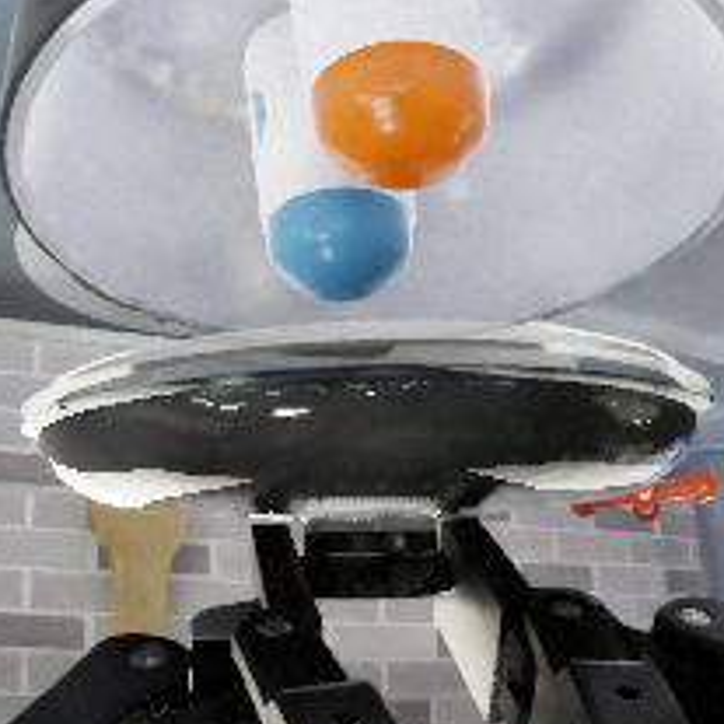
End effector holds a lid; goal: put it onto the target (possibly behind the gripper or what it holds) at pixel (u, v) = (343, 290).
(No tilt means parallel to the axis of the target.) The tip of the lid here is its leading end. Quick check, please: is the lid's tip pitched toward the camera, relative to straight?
Yes
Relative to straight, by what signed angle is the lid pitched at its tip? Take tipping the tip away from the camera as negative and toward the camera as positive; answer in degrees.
+11°
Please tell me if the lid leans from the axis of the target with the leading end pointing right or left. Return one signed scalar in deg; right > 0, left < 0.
1
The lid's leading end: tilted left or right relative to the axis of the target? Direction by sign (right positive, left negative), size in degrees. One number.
1
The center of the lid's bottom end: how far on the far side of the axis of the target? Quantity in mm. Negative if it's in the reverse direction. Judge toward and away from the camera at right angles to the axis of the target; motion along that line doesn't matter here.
1.8
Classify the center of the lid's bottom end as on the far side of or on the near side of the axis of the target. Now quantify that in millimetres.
Far side, 1.8 mm
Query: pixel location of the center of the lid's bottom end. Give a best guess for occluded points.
[366, 399]
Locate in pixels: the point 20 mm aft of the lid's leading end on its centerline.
[369, 511]
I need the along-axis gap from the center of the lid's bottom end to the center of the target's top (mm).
21.4 mm
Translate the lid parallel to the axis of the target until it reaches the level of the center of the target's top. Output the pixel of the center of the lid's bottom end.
[358, 293]
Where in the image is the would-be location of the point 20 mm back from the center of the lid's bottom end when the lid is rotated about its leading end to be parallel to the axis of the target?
[372, 507]
